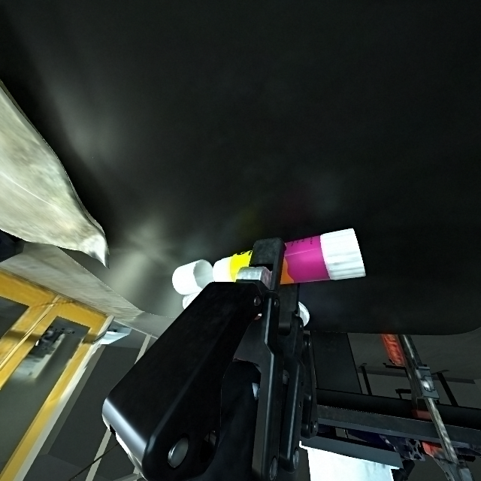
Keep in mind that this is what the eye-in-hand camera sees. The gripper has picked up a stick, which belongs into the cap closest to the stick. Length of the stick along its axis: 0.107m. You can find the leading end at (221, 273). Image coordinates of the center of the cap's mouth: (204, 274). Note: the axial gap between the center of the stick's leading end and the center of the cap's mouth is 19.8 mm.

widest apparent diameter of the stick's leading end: 27 px
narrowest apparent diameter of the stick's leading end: 16 px
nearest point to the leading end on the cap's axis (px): (220, 270)
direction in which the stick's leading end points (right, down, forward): [-0.83, 0.22, 0.51]
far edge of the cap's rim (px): (214, 272)
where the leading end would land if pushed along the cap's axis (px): (205, 277)
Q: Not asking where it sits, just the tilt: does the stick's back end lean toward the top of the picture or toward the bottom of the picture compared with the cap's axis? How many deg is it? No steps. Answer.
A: 4° down
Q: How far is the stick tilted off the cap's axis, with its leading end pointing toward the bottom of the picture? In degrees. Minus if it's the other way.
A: -4
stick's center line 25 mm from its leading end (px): (244, 269)
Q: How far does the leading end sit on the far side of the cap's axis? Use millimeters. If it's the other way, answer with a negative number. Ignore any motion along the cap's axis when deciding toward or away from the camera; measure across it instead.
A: -0.5
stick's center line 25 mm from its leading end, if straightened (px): (244, 267)
